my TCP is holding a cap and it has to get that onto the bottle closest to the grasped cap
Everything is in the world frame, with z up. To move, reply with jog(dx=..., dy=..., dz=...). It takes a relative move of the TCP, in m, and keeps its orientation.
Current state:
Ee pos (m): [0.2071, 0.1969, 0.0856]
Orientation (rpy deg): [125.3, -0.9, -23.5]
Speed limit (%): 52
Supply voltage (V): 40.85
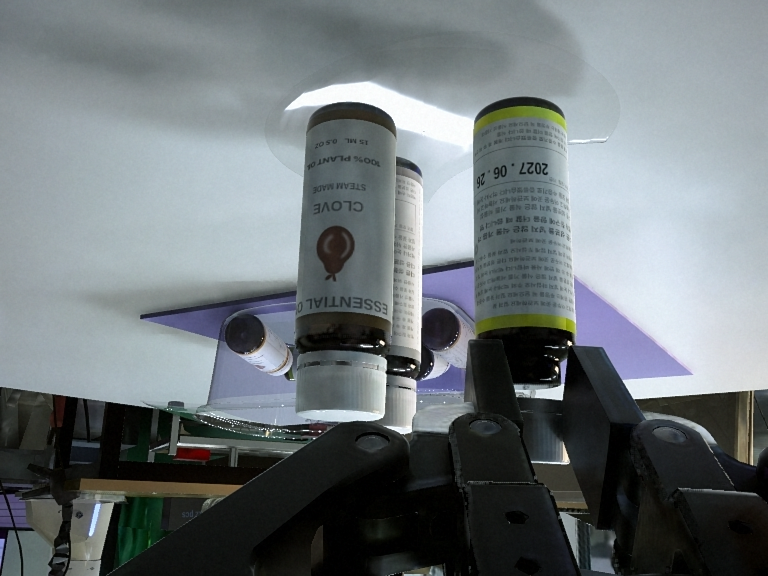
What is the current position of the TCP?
[0.2071, 0.1969, 0.0856]
